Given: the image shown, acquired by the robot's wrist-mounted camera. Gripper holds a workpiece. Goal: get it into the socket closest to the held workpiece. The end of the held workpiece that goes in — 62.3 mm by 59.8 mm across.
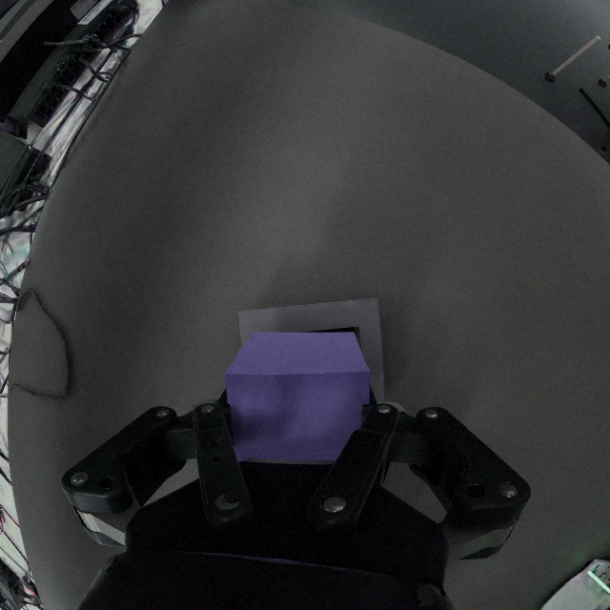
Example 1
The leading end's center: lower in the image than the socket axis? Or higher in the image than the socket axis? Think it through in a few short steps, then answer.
Leading end at (304, 377), socket at (317, 374)
Gap along the axis ≈ 18.0 mm
Pushed straight in, it lands at (306, 371)
Its miss has a component of 3.8 px up in the image
Scale that way ≈ 1.43 px/mm
Offset = 3.8 / 1.43 = 2.7 mm
Answer: higher
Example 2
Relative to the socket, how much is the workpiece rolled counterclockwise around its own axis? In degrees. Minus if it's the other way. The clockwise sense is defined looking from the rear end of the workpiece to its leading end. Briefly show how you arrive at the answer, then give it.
Across its leading end, its midline runs from (256, 376) to (354, 377)
Matched to the socket, that would run from (256, 380) to (354, 373)
So it's rolled about 5° clockwise
Answer: -5
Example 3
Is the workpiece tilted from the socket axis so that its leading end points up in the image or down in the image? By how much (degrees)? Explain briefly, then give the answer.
Leading end at (304, 377)
50 mm back along its center line: (299, 419)
If it were straight, that would be at (300, 403)
The difference has a component of 16.2 px down in the image
At about 1.99 px/mm, that's 16.2 / 1.99 = 8.1 mm
Its rear end leans asin(8.1 / 50) = 9° that way, so its leading end points up in the image
Answer: up, 9°
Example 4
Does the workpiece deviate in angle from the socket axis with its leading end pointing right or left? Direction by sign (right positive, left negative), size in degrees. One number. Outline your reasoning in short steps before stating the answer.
Leading end at (304, 377)
50 mm back along its center line: (299, 419)
If it were straight, that would be at (300, 403)
The difference has a component of 1.3 px left
At about 2.16 px/mm, that's 1.3 / 2.16 = 0.6 mm
Its rear end leans asin(0.6 / 50) = 1° that way, so its leading end points right
Answer: 1
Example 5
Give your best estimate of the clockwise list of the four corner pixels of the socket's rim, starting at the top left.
(266, 335), (361, 326), (367, 412), (276, 420)
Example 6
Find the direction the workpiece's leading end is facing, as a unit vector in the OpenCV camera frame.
[0.05, -0.17, 0.98]
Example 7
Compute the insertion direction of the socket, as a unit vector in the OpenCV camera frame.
[0.04, -0.01, 1.00]
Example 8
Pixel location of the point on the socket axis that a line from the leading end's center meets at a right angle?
(317, 381)
